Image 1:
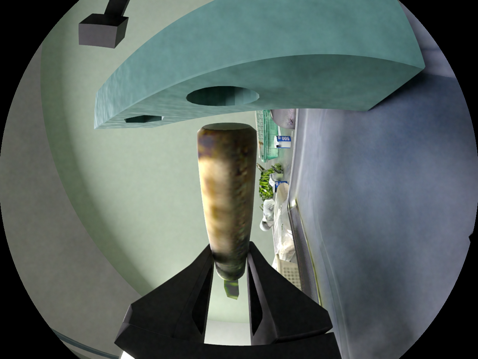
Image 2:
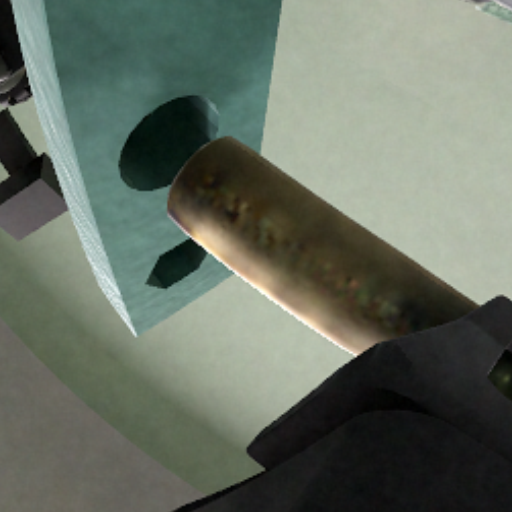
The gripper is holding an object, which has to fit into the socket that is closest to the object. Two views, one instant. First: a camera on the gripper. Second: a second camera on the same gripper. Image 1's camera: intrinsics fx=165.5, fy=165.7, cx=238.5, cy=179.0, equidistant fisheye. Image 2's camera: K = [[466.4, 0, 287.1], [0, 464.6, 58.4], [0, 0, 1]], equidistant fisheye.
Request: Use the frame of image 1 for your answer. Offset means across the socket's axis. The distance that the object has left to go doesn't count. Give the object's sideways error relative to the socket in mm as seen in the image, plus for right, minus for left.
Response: +1.7 mm
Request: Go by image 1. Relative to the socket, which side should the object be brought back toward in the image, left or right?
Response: Left
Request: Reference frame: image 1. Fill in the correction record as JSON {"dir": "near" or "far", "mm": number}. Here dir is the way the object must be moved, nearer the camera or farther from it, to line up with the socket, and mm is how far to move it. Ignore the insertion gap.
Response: {"dir": "far", "mm": 2.7}
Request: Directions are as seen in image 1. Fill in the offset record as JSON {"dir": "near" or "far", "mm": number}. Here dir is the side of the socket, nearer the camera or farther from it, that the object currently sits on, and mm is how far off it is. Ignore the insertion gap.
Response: {"dir": "near", "mm": 2.7}
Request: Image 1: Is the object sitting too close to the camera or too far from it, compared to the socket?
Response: Too close
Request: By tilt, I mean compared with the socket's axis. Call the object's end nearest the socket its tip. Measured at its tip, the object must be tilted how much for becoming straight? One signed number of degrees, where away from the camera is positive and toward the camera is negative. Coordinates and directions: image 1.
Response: +15°
